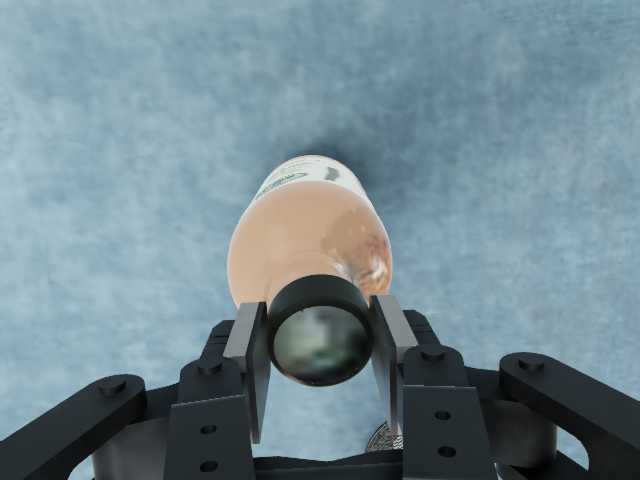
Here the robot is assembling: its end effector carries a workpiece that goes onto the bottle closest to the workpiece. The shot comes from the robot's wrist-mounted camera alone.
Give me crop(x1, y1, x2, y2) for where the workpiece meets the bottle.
crop(200, 230, 400, 430)
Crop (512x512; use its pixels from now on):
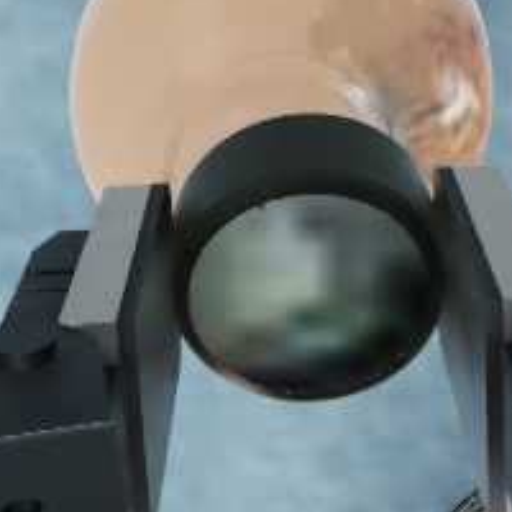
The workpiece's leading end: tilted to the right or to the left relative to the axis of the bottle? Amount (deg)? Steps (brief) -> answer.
Leading end at (304, 222)
10 mm back along its center line: (305, 272)
If it were straight, that would be at (305, 256)
The difference has a component of 0.8 px to the right
At about 9.21 px/mm, that's 0.8 / 9.21 = 0.1 mm
Its tail end leans asin(0.1 / 10) = 1° that way, so its leading end points to the left
So: left, 1°
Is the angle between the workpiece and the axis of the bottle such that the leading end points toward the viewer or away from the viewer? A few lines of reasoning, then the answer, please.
If it were straight, the workpiece would be seen about 21° from end-on
It's seen about 33° from end-on
Its tail end leans 33 - 21 = 12° away from the viewer, so its leading end points toward the viewer
So: toward
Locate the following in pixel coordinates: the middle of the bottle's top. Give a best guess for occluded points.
(278, 203)
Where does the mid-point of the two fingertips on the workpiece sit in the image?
(307, 280)
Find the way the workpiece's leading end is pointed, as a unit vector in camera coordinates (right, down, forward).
[-0.01, -0.42, 0.91]
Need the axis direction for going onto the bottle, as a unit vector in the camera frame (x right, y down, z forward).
[-0.01, -0.23, 0.97]
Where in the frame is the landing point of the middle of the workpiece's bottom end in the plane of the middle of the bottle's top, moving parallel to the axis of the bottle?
(304, 198)
